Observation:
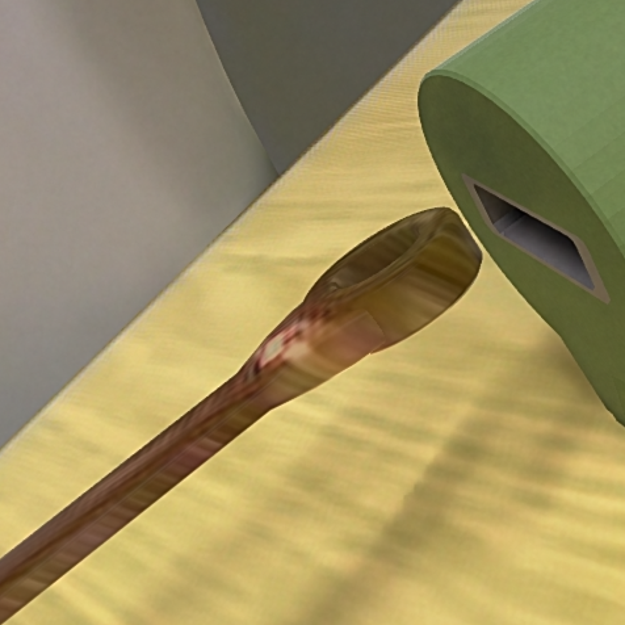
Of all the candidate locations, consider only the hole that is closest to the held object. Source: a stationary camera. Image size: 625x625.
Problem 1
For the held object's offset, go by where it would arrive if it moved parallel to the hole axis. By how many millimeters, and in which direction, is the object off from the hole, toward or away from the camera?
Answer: 4.9 mm away from the camera
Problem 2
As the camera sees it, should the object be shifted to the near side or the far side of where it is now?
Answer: the near side
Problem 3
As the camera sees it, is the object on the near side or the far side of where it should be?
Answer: the far side
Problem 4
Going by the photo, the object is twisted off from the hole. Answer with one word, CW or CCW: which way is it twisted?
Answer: CCW
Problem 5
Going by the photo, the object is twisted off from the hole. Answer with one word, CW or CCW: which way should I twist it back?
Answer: CW
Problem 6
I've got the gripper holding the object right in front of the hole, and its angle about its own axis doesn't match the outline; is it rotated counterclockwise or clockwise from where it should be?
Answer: It's rotated 15° counterclockwise from where it should be.
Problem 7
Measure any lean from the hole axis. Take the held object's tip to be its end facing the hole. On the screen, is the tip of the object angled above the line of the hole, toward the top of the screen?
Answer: Yes
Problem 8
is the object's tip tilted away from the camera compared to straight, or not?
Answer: yes
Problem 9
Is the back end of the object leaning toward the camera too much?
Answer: Yes
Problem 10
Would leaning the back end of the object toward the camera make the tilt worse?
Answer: Yes
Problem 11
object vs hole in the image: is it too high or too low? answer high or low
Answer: high
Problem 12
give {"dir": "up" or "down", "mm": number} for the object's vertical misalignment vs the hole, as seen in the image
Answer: {"dir": "up", "mm": 7.0}
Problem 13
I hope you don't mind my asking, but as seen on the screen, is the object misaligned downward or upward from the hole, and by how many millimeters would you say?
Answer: Upward, 7.0 mm
